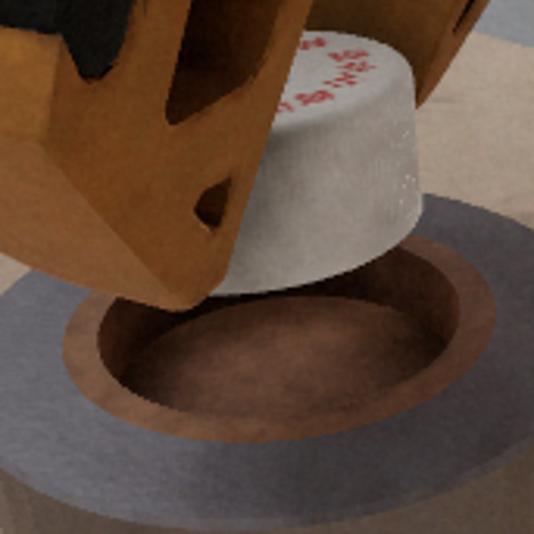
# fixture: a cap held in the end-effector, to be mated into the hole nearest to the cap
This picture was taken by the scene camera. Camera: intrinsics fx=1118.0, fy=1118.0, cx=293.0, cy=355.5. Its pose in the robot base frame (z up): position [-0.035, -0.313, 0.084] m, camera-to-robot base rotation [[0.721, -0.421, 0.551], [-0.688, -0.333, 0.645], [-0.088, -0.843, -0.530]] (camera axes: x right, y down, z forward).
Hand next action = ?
It's lined up and straight, so guide it straight in.
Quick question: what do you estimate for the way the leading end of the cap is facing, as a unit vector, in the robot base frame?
[0.00, -0.03, -1.00]
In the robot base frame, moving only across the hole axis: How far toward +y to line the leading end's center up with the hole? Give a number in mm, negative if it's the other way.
-2
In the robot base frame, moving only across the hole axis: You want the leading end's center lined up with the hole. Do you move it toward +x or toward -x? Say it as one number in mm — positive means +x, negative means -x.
0
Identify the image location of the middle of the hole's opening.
[277, 313]
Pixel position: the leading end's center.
[254, 216]
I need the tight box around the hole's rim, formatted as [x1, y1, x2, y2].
[98, 233, 459, 418]
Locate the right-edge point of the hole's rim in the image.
[456, 292]
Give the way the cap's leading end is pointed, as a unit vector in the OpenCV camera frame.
[0.11, 0.85, 0.51]
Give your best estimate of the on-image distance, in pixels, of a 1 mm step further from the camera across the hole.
5.3
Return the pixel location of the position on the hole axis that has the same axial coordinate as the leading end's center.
[267, 220]
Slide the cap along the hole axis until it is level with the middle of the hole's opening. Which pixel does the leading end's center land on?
[265, 308]
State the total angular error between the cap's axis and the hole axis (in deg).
2
